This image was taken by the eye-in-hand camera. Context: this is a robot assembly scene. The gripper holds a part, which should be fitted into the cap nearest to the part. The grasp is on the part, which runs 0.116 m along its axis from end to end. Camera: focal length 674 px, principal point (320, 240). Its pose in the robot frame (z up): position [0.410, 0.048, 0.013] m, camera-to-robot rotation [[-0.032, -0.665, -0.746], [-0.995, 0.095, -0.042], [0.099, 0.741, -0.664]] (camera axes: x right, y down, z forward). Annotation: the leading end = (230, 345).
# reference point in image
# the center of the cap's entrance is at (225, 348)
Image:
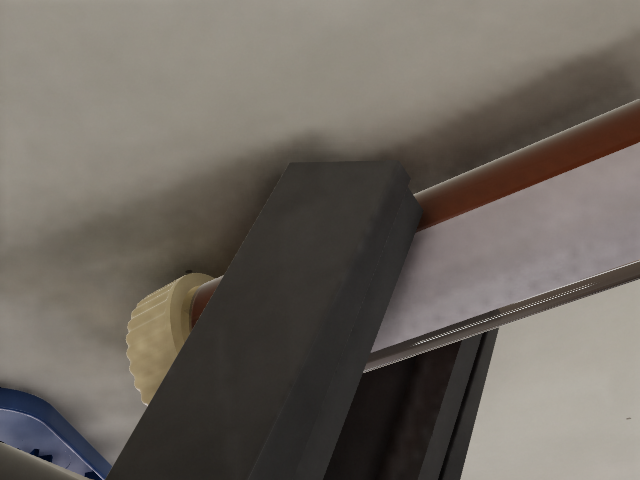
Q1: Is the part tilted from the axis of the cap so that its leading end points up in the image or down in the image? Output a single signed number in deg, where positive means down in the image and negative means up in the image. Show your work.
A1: Leading end at (230, 345)
50 mm back along its center line: (461, 258)
If it were straight, that would be at (454, 240)
The difference has a component of 19.7 px down in the image
At about 5.61 px/mm, that's 19.7 / 5.61 = 3.5 mm
Its back end leans asin(3.5 / 50) = 4° that way, so its leading end points up in the image
=> -4

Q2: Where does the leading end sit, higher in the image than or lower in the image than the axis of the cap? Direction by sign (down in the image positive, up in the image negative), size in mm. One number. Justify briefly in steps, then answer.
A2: Leading end at (230, 345), cap at (225, 348)
Gap along the axis ≈ 1.6 mm
Pushed straight in, it lands at (224, 348)
Its miss has a component of 0.7 px up in the image
Scale that way ≈ 4.91 px/mm
Offset = 0.7 / 4.91 = 0.1 mm
=> -0.1

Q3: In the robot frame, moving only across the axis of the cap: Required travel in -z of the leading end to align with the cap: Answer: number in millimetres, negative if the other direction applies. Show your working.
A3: Move down in the image ≈ 0.1 mm, along [-0.55, -0.33, 0.77]
Move away from the camera ≈ 0.4 mm, along [-0.67, -0.37, -0.64]
z: 0.1 × 0.77 + 0.4 × -0.64 = -0.2 mm
=> 0.2

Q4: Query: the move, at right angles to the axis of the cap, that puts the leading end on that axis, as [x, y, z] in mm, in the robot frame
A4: [-0.4, -0.2, -0.2]

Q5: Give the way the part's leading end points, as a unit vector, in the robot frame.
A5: [-0.47, 0.88, -0.04]

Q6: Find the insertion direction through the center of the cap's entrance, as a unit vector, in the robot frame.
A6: [-0.49, 0.87, 0.02]

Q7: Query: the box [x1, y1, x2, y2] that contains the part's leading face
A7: [188, 282, 267, 411]

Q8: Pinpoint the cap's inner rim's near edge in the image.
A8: (190, 364)

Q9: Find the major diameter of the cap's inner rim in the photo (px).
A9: 137 px

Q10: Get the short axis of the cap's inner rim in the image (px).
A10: 69 px

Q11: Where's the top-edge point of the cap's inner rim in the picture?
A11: (197, 285)

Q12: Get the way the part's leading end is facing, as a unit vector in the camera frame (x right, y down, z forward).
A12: [-0.87, 0.36, 0.34]

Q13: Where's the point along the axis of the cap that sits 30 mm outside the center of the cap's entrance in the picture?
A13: (352, 289)
